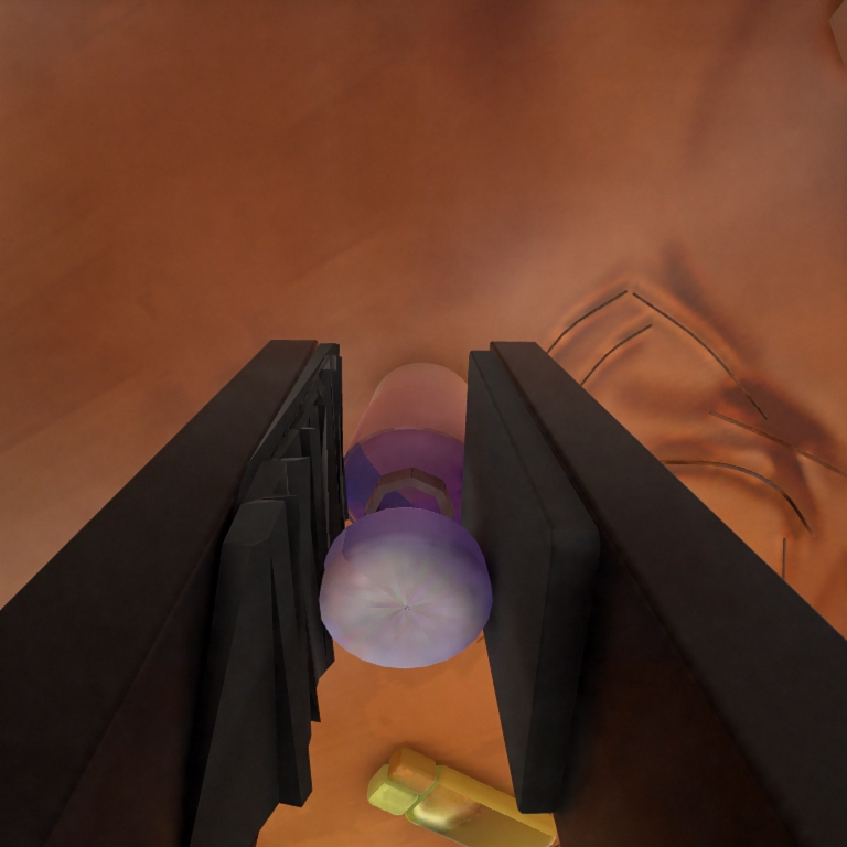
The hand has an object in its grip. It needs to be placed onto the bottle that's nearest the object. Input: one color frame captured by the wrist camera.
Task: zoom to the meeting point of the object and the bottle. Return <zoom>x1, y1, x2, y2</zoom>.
<zoom>280, 380, 590, 690</zoom>
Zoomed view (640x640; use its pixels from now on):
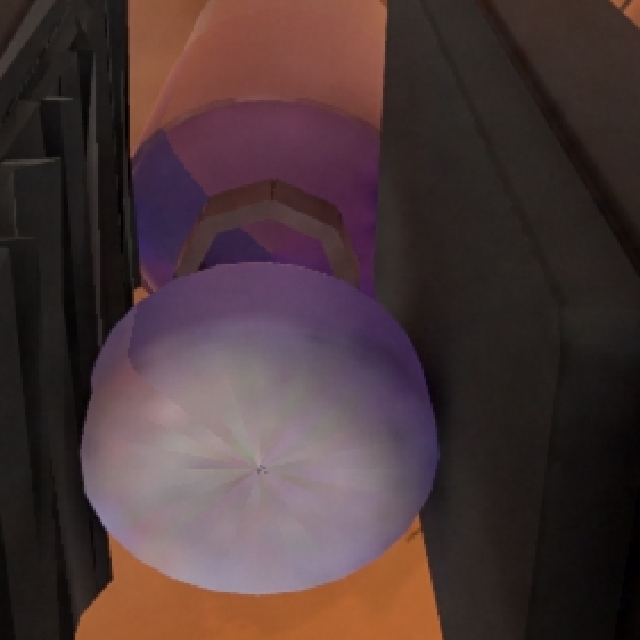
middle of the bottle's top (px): (266, 283)
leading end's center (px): (258, 387)
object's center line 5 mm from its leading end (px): (260, 440)
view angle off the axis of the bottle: 30 deg
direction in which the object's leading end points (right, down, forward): [-0.04, -0.28, 0.96]
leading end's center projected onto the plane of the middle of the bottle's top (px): (282, 214)

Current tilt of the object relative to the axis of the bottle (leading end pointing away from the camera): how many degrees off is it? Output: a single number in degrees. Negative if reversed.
4

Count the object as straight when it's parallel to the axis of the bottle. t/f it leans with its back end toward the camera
true

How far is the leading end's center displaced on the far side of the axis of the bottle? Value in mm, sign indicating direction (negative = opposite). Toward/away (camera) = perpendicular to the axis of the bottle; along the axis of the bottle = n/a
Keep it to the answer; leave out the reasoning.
-5.8

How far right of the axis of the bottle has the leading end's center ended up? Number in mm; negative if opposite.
0.4

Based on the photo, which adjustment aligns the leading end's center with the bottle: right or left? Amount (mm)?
left, 0.4 mm

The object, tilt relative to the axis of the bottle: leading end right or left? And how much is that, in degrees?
left, 5 deg
